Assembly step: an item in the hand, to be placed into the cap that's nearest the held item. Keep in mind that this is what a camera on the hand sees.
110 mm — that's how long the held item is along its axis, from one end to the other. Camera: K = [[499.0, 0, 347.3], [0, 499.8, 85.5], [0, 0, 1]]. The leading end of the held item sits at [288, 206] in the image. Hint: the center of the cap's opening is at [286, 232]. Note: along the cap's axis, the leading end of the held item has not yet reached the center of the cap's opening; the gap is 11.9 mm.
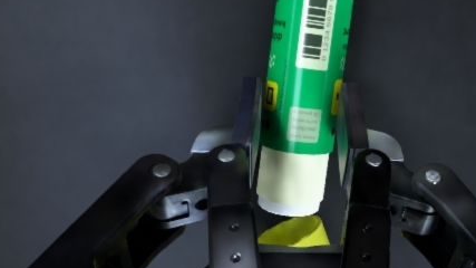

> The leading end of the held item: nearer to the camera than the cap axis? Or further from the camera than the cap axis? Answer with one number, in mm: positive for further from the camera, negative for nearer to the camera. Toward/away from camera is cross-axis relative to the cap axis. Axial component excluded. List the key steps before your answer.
Leading end at [288, 206], cap at [286, 232]
Gap along the axis ≈ 11.9 mm
Pushed straight in, it lands at [298, 232]
Its miss has a component of 4.3 px nearer to the camera
Scale that way ≈ 0.84 px/mm
Offset = 4.3 / 0.84 = 5.1 mm
=> -5.1
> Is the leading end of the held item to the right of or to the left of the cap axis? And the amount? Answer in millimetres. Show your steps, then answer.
Leading end at [288, 206], cap at [286, 232]
Gap along the axis ≈ 11.9 mm
Pushed straight in, it lands at [298, 232]
Its miss has a component of 11.4 px to the right
Scale that way ≈ 2.48 px/mm
Offset = 11.4 / 2.48 = 4.6 mm
=> right, 4.6 mm
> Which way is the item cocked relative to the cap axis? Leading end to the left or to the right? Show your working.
Leading end at [288, 206]
50 mm back along its center line: [304, 84]
If it were straight, that would be at [244, 90]
The difference has a component of 57.3 px to the right
At about 2.54 px/mm, that's 57.3 / 2.54 = 22.6 mm
Its rear end leans asin(22.6 / 50) = 27° that way, so its leading end points to the left
=> left
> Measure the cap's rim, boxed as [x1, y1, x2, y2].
[255, 216, 316, 250]
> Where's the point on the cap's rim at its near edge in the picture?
[290, 244]
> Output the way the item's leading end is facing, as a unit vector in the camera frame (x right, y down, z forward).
[-0.14, 0.99, 0.07]
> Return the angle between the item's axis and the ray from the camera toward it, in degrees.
72 deg
